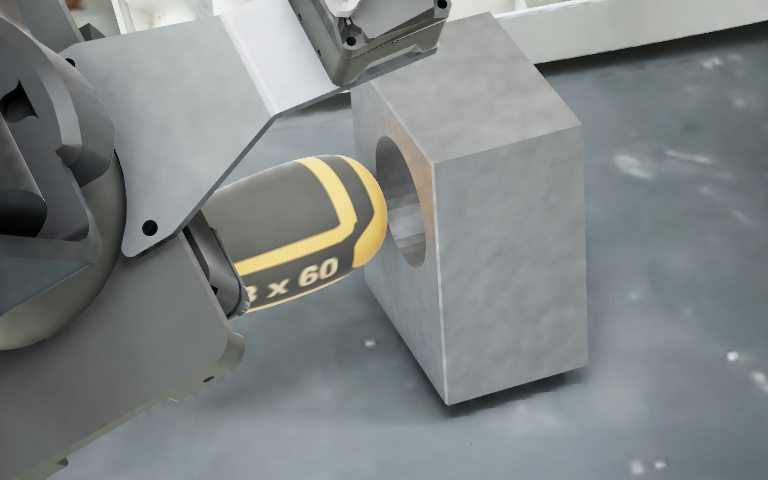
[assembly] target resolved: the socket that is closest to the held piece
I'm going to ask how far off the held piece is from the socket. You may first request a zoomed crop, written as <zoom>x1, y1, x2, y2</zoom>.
<zoom>210, 0, 520, 310</zoom>
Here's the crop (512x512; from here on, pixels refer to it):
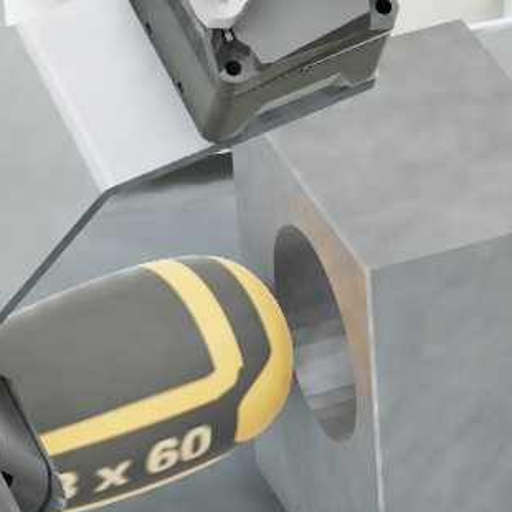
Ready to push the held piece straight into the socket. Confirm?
Not yet. Tilt the held piece's back end 5 degrees up in the image and 11 degrees farther from the camera, pivoting on its leading end. Move the held piece 3 mm down in the image and 15 mm closer to the camera. Then push it straight in.
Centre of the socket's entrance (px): (314, 334)
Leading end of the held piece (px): (272, 326)
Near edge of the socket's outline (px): (344, 326)
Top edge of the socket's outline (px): (284, 223)
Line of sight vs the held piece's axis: 64 degrees
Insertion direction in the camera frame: [0.93, -0.25, 0.26]
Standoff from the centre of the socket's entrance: 2 mm
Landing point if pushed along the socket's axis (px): (284, 323)
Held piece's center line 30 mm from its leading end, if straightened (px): (87, 376)
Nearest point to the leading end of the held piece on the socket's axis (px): (303, 337)
